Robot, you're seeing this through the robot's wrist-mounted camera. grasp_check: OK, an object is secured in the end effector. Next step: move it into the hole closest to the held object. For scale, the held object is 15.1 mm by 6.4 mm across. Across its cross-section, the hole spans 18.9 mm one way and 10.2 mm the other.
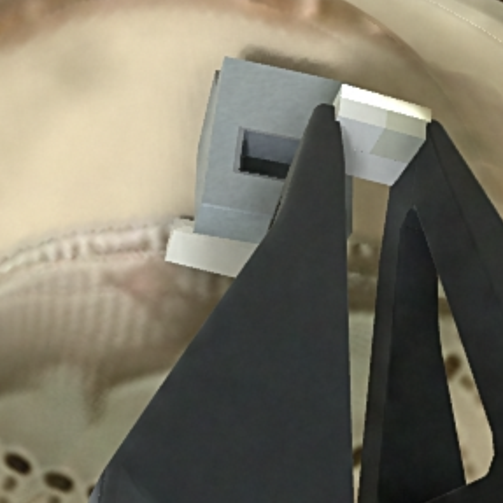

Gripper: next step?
Tilt the object's back end 3° further from the camera, pivoting on its leading end. Twist it 4° anticlockwise, as seen from its back end. Move the object 11.9 mm to the left and 9.6 mm further from the camera. Then push it straight in.

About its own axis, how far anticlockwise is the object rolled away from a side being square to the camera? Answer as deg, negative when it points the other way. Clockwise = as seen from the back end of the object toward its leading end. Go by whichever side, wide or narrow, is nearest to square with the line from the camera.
21

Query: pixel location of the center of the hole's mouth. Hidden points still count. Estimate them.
[286, 158]

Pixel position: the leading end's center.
[356, 161]

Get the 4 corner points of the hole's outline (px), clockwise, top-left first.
[243, 129], [330, 147], [329, 187], [238, 170]

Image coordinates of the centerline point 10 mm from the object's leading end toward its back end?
[375, 129]

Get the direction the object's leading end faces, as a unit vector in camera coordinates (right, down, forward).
[-0.33, 0.46, 0.82]

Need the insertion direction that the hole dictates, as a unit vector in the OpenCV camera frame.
[-0.35, 0.50, 0.80]

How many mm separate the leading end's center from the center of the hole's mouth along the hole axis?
21.9 mm

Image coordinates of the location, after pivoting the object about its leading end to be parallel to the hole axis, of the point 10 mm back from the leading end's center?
[376, 128]

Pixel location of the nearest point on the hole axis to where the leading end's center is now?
[316, 93]

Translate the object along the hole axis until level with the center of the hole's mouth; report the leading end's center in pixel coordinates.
[320, 220]
